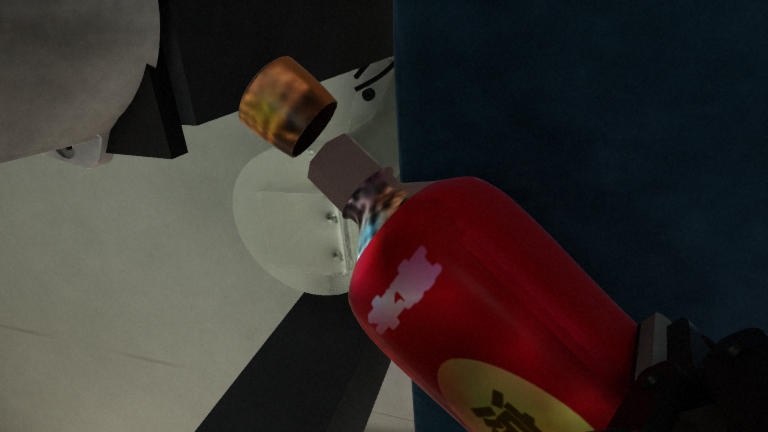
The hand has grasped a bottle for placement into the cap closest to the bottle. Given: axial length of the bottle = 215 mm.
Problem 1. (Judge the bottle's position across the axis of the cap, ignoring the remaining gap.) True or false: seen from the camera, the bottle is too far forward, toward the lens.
False
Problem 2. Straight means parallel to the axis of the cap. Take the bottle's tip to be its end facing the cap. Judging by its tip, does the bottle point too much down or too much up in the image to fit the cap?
up
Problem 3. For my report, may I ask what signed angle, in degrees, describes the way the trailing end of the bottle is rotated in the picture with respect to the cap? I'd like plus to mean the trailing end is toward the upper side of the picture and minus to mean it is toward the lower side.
-4°
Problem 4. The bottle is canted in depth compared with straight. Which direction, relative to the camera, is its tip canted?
Away from the camera
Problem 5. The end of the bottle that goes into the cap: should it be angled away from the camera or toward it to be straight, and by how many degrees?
Toward the camera, 17°
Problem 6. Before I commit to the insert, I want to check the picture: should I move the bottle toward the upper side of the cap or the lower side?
Move it toward the upper side in the picture.
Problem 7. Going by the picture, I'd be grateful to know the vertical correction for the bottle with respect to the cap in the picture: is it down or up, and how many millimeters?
Up, 5 mm
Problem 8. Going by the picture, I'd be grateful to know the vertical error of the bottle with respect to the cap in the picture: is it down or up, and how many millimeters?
Down, 5 mm
